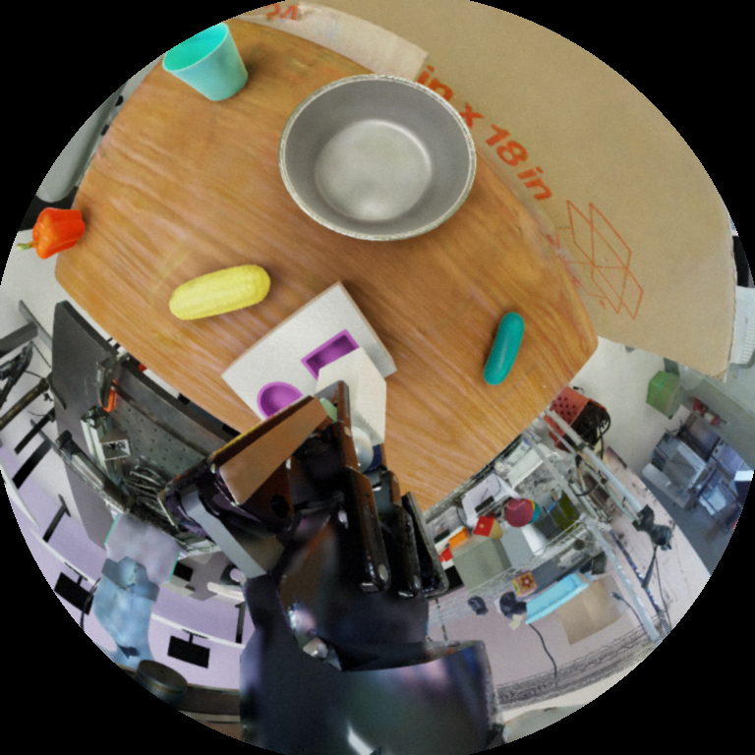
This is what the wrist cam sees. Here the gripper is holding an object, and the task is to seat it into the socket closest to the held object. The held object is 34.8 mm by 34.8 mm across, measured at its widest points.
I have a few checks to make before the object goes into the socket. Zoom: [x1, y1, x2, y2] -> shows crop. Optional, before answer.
[270, 280, 410, 420]
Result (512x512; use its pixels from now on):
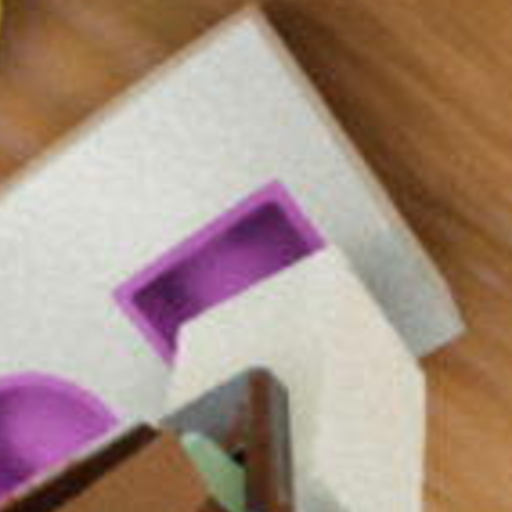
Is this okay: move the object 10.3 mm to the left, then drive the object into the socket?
No. Swing the object's rear end 4° to the right and 8° nearer to the camera, pivoting on its leading end. Then make that move, and slide it straight in.
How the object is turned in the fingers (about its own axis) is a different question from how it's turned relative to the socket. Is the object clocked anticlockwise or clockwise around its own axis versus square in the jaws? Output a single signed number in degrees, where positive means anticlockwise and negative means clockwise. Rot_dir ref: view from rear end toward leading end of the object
-1
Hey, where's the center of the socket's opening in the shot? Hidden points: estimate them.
x=251, y=315
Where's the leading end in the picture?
x=304, y=352
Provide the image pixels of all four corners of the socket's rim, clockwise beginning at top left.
x=127, y=296, x=273, y=197, x=373, y=334, x=232, y=422
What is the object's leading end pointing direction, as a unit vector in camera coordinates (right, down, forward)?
[-0.03, -0.57, 0.82]
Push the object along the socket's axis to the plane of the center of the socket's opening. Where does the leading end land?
x=301, y=317
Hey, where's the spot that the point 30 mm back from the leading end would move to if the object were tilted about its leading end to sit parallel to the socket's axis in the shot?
x=309, y=435
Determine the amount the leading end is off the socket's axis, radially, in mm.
10.3 mm
